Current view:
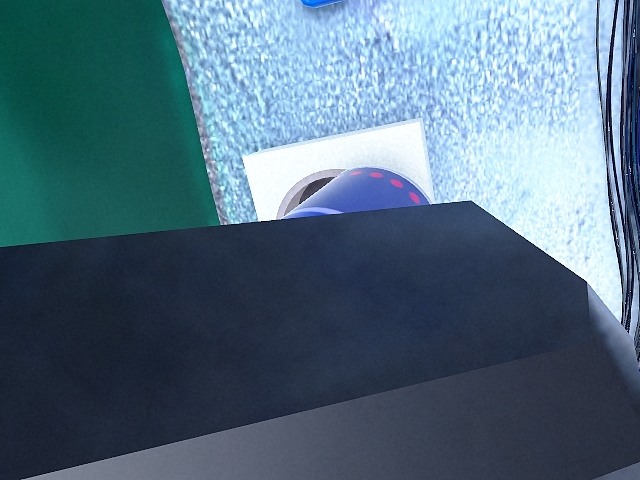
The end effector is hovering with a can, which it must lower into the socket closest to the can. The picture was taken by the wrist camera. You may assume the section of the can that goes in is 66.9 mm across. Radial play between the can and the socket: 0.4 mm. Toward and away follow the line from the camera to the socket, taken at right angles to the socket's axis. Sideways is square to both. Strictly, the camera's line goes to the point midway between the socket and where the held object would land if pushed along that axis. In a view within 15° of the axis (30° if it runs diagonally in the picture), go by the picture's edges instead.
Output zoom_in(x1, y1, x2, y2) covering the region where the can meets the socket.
zoom_in(200, 10, 580, 390)
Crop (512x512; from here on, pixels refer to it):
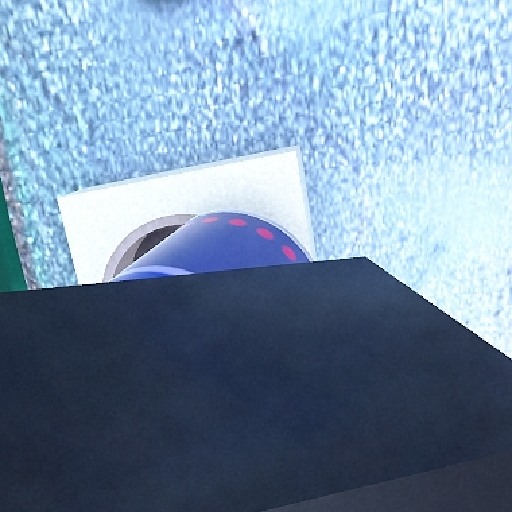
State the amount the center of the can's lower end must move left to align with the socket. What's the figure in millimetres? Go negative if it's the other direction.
15.1
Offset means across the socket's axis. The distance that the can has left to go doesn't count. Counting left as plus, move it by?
15.1 mm
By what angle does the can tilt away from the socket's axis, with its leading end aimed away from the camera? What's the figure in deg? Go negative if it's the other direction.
-14
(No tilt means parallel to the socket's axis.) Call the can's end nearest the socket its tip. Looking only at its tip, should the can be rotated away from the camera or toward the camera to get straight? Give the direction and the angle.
Away from the camera, 14°
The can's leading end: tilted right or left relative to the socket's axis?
right
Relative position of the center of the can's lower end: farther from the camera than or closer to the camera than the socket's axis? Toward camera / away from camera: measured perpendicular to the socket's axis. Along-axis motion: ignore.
closer
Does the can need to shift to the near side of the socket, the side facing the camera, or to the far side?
far
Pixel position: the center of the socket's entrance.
(187, 304)
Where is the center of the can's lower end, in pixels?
(238, 292)
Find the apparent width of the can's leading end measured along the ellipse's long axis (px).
176
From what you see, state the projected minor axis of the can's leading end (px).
148
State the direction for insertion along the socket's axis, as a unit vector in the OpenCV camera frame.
[0.25, -0.32, 0.91]
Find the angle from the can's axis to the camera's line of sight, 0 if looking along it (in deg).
33
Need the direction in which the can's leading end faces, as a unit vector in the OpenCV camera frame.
[0.46, -0.43, 0.78]
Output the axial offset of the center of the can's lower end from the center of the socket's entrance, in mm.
13.6
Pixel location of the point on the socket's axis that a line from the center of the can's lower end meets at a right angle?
(179, 315)
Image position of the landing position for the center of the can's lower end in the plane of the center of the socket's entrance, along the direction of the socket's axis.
(242, 283)
